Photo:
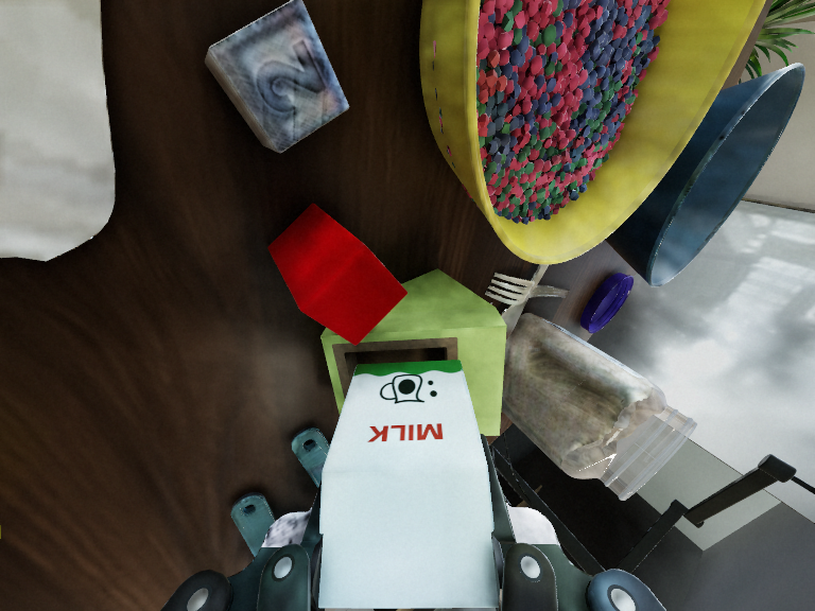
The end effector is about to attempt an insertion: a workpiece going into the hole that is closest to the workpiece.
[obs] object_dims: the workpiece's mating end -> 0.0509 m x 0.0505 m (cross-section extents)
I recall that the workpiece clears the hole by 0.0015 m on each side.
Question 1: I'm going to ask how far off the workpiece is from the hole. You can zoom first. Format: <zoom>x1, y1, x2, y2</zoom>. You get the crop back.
<zoom>170, 191, 590, 611</zoom>
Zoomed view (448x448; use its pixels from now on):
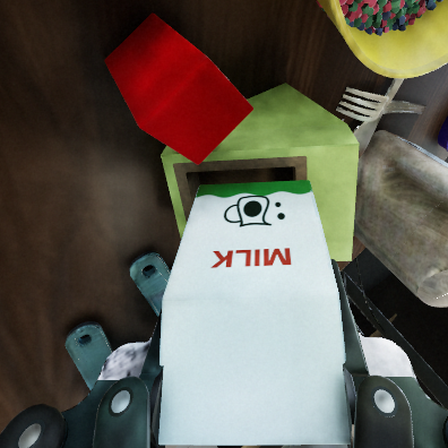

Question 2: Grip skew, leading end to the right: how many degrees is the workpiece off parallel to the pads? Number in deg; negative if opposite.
0
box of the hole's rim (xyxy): [185, 166, 298, 253]

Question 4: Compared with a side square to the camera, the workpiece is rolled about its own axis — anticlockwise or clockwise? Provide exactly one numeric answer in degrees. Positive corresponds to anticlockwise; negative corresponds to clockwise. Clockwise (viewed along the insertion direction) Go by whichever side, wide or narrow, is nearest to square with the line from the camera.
5
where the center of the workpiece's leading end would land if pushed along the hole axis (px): [258, 210]
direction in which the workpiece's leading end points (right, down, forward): [0.03, -0.43, 0.90]
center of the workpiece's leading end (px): [258, 224]
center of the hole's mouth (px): [245, 213]
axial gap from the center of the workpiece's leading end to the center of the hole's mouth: 9.9 mm
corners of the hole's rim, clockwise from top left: [185, 172], [295, 166], [298, 250], [202, 253]

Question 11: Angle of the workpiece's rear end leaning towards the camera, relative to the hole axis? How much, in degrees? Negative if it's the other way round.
-1

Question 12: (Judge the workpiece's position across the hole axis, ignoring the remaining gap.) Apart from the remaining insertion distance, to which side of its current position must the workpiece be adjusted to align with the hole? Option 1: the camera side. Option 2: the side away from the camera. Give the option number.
2
